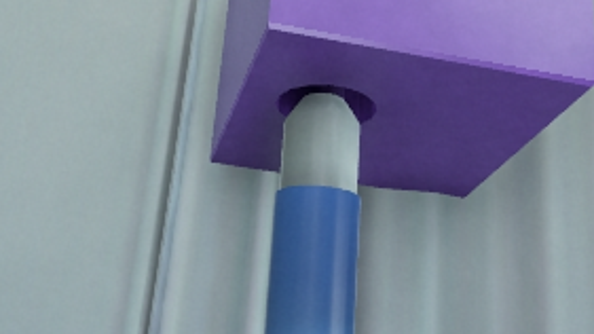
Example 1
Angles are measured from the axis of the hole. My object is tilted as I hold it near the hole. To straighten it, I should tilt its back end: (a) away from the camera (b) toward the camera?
b
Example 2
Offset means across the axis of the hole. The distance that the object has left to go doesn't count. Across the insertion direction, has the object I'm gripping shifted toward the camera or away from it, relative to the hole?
It has shifted toward the camera.
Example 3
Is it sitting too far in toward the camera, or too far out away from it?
Too far in toward the camera
